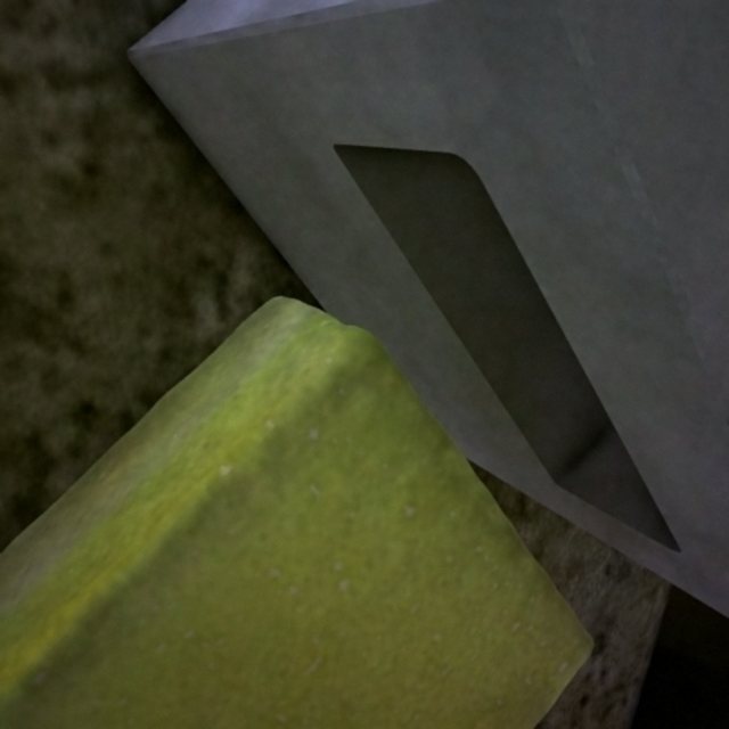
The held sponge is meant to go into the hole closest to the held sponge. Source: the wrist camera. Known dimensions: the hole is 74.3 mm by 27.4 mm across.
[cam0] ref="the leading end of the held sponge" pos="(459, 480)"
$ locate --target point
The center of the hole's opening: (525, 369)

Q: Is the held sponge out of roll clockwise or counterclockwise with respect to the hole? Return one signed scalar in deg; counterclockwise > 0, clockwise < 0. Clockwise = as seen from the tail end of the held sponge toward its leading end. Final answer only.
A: 0.3
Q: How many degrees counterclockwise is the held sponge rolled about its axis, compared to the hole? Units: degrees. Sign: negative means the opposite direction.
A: 0.3
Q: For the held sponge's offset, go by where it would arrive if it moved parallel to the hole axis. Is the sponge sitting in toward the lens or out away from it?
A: out
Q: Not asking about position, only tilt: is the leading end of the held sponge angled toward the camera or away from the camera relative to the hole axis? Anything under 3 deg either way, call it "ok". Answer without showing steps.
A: ok
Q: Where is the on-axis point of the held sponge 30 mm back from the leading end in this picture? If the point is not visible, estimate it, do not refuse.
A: (302, 653)
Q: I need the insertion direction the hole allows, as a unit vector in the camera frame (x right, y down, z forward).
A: [0.69, -0.70, 0.19]
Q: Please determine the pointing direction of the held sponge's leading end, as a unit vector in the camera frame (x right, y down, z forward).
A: [0.69, -0.70, 0.20]
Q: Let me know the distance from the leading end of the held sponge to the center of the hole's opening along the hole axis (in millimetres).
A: 16.9 mm
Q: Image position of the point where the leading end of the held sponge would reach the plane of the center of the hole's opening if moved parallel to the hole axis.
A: (540, 391)
